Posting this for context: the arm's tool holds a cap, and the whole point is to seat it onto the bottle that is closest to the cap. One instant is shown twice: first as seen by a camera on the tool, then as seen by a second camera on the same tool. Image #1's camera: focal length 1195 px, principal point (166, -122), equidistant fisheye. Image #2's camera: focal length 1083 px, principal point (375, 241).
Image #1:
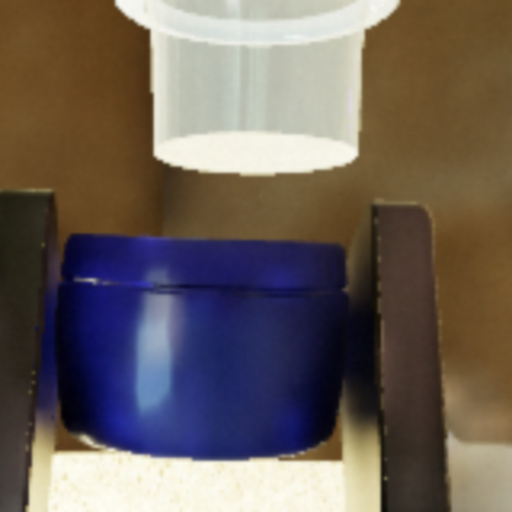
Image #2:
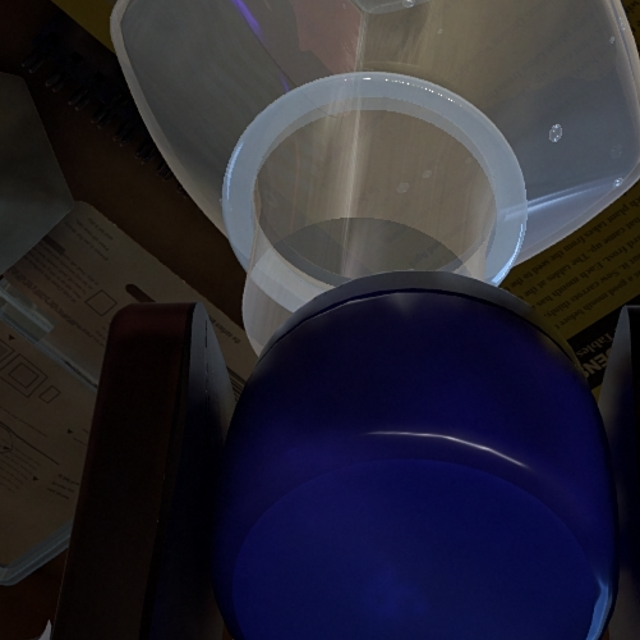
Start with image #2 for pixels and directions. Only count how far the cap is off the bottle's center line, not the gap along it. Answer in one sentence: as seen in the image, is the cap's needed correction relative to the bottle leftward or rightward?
Its needed correction is leftward.
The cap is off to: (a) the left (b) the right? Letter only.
b
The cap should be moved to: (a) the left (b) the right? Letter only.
a
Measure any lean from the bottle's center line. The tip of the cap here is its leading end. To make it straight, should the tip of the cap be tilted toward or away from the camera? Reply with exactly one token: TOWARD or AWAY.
TOWARD
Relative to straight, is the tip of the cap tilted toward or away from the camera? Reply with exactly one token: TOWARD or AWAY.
AWAY
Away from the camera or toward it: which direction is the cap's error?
Away from the camera.
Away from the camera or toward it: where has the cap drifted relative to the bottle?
Away from it
